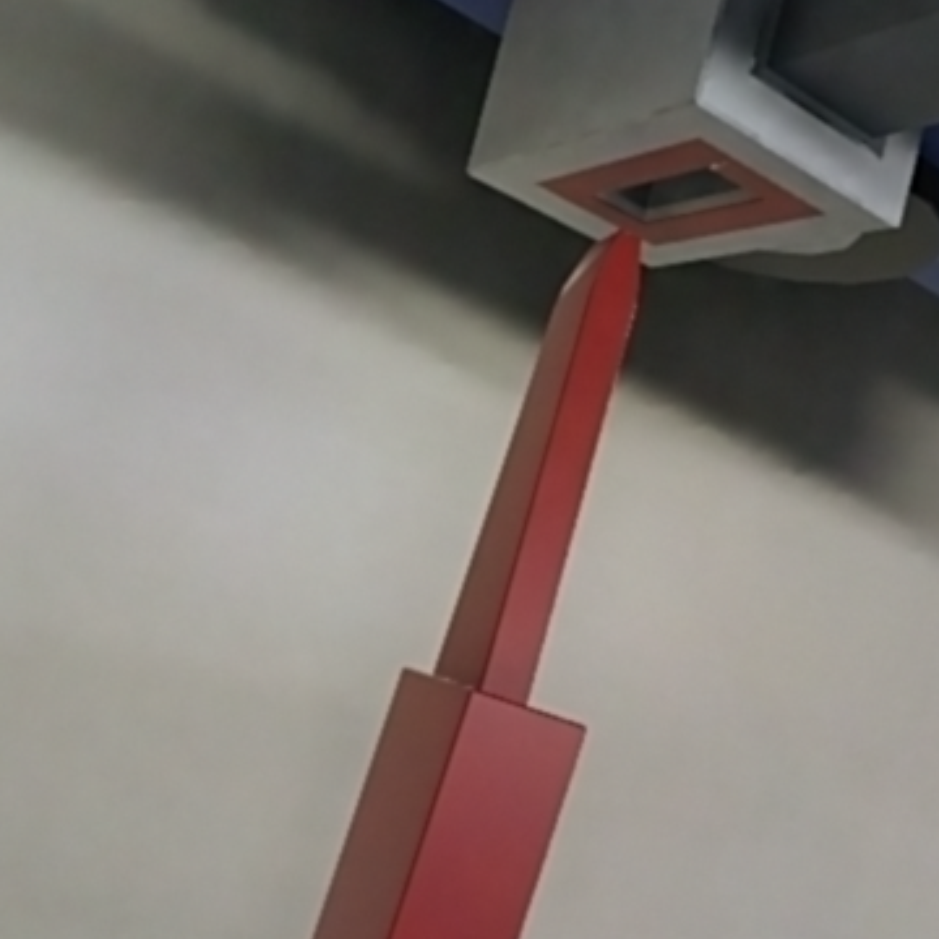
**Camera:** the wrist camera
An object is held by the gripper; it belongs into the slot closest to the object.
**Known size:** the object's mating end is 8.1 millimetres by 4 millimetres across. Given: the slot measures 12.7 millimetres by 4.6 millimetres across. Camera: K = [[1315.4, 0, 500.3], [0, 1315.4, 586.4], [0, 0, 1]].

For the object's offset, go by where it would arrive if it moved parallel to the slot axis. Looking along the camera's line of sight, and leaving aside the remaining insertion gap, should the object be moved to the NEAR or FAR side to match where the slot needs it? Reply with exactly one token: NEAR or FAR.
FAR
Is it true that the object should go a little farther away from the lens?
Yes
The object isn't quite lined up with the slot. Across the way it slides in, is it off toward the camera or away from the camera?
toward
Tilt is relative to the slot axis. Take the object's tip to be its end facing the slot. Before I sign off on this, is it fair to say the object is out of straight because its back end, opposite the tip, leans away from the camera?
No
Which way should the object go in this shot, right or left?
It should go right.
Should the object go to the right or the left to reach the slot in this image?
The right
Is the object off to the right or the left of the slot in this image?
The left
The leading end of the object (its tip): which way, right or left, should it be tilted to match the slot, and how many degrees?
Left, 2.8°
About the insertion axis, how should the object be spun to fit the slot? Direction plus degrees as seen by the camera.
CW 15.6°
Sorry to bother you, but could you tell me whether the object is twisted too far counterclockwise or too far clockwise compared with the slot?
Counterclockwise
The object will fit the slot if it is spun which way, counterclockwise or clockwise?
clockwise
